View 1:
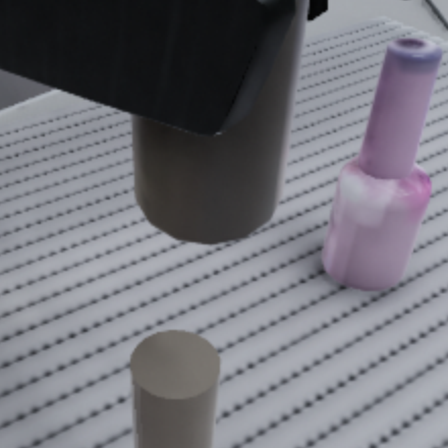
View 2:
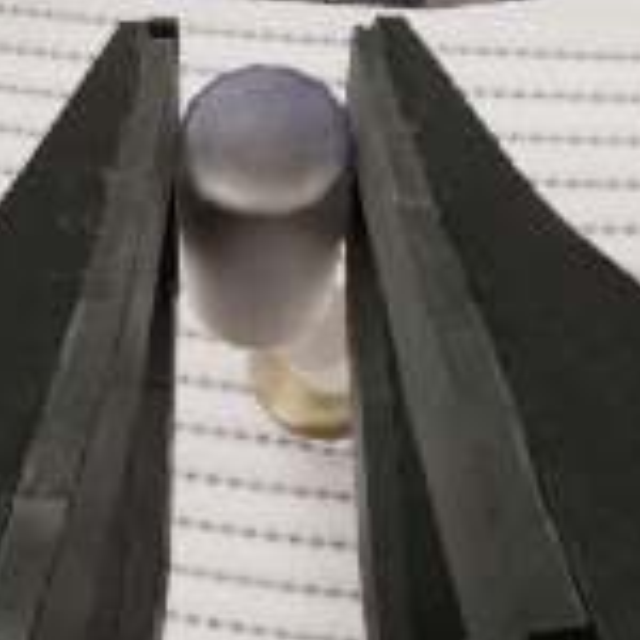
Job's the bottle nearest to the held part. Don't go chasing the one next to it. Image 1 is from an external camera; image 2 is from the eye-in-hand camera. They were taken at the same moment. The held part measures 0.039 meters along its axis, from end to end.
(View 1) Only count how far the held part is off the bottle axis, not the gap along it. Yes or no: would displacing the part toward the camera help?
Yes
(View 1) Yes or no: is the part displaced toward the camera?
No
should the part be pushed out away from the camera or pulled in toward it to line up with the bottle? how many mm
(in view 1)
pulled in toward the camera, 1.9 mm
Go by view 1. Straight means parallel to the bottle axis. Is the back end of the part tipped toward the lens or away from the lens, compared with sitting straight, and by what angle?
Toward the lens, 11°
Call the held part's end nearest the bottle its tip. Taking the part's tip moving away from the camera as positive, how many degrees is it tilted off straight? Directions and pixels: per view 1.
11°
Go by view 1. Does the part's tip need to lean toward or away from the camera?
It needs to lean toward the camera.
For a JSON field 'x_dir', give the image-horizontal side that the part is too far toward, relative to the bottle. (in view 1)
right
